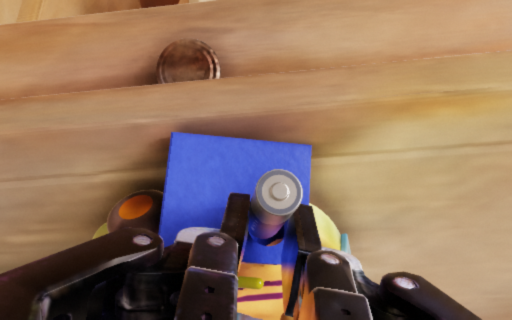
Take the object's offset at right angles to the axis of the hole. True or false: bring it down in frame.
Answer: True
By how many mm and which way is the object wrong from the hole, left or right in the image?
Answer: 2.2 mm left
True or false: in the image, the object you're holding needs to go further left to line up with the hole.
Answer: False
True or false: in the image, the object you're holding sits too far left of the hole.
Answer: True
